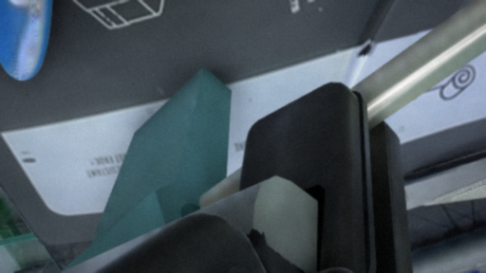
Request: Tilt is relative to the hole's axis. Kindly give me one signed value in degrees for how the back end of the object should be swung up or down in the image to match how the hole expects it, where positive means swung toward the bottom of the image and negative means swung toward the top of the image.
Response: -3°
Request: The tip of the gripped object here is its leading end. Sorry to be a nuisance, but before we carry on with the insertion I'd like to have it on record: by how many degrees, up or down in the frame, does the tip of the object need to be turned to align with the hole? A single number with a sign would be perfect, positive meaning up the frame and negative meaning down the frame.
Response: -3°
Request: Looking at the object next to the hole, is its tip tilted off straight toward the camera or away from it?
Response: Its tip is tilted off toward the camera.
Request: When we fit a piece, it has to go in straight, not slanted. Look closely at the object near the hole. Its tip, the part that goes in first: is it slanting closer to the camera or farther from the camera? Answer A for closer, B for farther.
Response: A
